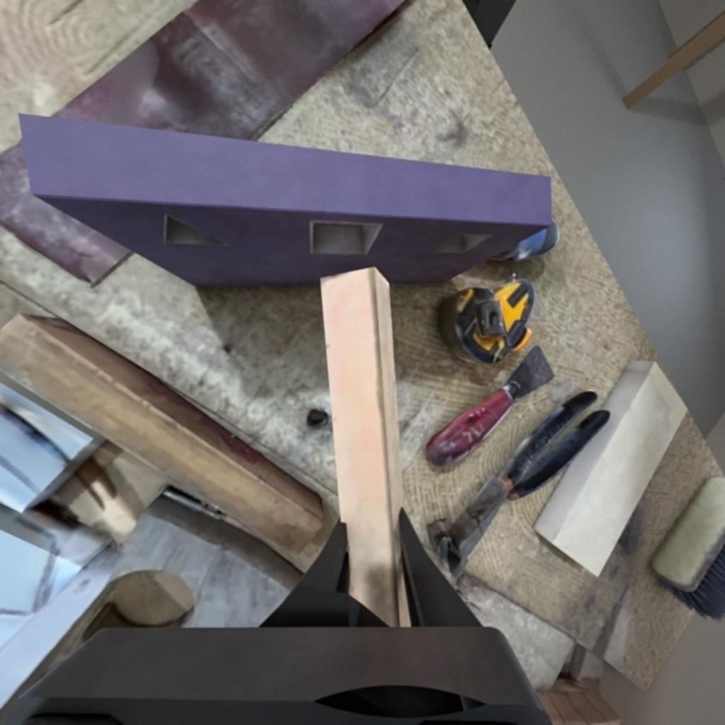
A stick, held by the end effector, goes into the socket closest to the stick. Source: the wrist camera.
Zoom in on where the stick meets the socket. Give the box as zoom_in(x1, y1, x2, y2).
zoom_in(190, 110, 550, 470)
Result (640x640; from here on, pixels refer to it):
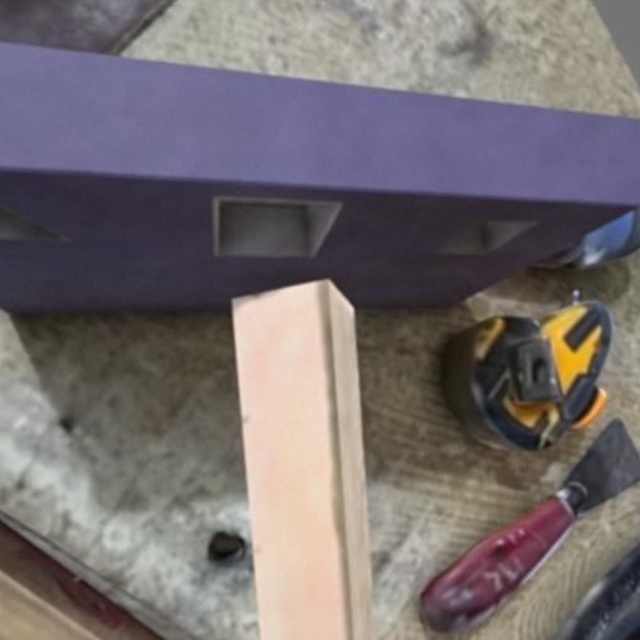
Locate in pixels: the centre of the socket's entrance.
(271, 232)
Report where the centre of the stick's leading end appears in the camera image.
(297, 303)
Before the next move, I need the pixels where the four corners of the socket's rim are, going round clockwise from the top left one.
(218, 199), (337, 205), (310, 256), (218, 254)
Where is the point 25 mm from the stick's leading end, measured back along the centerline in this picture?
(303, 394)
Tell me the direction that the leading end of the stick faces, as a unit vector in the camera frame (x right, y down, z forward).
[-0.08, -1.00, -0.06]
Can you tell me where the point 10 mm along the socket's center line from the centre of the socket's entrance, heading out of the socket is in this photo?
(274, 266)
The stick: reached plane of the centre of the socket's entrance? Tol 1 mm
No
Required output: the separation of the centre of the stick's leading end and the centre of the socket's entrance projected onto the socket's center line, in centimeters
2.45 cm
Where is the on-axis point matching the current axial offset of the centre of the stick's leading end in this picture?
(278, 315)
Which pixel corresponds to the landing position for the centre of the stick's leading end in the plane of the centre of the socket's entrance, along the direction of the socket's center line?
(290, 213)
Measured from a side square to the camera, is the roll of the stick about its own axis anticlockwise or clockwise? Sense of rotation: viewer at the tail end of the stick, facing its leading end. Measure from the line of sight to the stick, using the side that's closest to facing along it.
Anticlockwise
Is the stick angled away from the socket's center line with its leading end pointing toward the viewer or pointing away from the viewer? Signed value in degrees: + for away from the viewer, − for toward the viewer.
0.3
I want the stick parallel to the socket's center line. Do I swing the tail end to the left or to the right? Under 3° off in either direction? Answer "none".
none
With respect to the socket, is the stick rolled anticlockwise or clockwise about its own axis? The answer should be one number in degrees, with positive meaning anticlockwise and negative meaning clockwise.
32.4
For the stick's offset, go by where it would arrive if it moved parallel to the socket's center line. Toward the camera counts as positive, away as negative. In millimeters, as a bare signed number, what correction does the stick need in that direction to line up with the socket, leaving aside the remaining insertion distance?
-10.0
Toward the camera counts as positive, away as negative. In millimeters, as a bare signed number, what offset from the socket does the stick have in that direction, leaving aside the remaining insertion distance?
10.0
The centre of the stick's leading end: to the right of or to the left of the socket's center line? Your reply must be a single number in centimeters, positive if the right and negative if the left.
0.56
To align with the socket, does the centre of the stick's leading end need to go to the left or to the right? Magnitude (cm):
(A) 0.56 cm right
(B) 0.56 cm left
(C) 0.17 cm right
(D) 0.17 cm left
B
